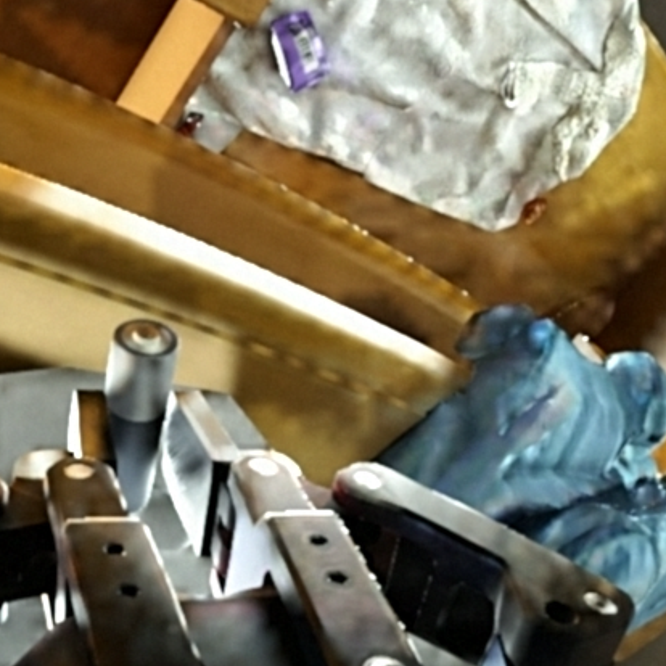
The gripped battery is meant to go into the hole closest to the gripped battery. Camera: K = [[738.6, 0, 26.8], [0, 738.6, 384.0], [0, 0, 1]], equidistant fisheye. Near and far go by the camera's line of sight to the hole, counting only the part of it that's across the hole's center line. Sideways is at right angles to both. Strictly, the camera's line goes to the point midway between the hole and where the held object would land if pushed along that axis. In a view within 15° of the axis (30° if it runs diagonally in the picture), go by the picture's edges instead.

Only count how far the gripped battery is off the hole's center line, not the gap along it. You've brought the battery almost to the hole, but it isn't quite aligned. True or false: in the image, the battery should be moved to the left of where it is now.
False
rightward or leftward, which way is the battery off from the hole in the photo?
leftward
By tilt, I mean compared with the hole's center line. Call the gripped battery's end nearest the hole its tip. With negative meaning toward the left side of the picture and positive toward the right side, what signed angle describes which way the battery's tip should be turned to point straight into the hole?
-14.5°
